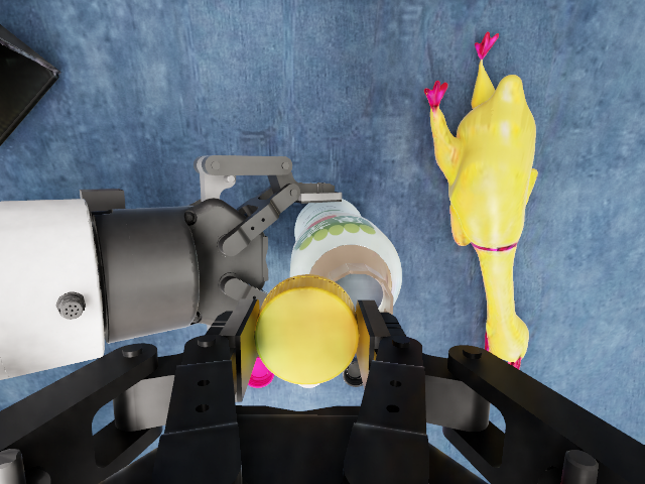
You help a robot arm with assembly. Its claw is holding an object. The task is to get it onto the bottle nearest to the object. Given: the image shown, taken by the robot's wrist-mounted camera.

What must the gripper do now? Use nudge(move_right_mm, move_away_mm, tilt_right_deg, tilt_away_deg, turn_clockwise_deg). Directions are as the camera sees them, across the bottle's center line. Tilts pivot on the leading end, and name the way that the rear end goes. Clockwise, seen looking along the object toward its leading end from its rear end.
nudge(21.8, 5.5, 3, 1, 0)
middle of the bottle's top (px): (357, 306)
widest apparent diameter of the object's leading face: 96 px
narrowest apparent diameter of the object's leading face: 91 px
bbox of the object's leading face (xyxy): [259, 274, 355, 364]
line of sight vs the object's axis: 22 degrees
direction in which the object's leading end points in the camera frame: [-0.01, -0.18, 0.98]
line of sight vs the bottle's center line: 22 degrees
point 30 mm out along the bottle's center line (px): (369, 334)
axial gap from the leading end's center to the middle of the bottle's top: 15.2 mm
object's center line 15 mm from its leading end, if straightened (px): (309, 336)
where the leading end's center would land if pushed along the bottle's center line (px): (307, 307)
